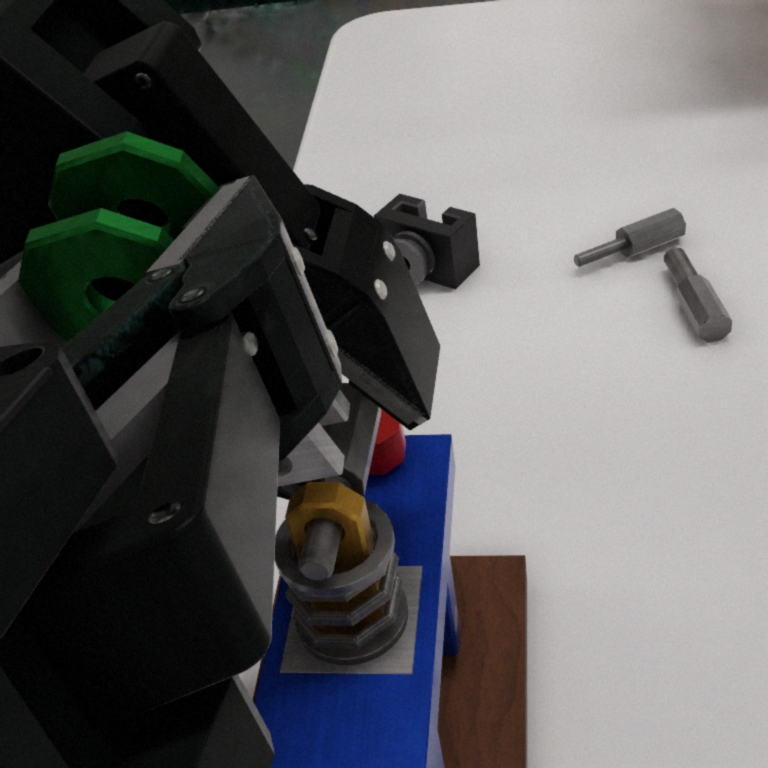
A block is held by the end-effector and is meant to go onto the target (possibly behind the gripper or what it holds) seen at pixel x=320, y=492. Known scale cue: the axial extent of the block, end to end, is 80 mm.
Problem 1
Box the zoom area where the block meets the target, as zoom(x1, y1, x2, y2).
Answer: zoom(180, 370, 390, 580)
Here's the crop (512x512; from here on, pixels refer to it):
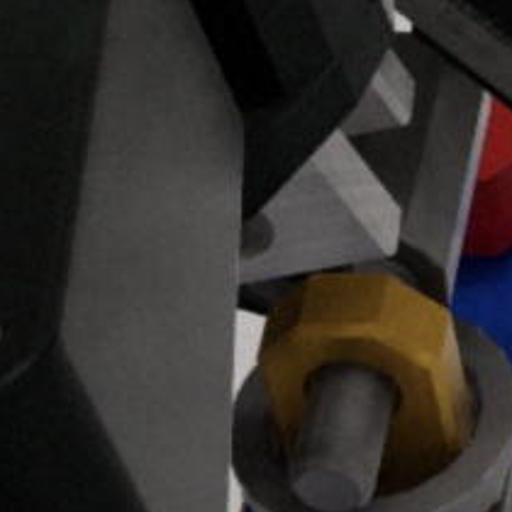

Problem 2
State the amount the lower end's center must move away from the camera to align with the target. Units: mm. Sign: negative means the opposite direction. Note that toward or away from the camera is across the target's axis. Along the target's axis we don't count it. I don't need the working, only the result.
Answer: +0.6

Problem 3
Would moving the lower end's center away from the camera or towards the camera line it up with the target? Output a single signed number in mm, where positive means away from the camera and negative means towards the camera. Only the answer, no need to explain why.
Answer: +0.6

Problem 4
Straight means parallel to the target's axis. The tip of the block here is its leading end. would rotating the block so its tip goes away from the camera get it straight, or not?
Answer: no

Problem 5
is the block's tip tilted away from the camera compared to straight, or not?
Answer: yes

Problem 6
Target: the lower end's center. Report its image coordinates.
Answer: (279, 193)

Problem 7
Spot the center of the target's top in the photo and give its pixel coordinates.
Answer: (342, 298)

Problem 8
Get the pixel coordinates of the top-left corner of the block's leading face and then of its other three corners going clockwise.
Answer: (168, 132), (419, 80), (400, 259), (137, 308)

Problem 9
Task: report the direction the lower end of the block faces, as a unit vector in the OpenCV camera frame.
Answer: [0.39, 0.59, 0.70]

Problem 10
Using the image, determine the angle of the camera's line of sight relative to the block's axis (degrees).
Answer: 45

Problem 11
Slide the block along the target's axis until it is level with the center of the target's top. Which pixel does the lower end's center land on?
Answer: (310, 311)
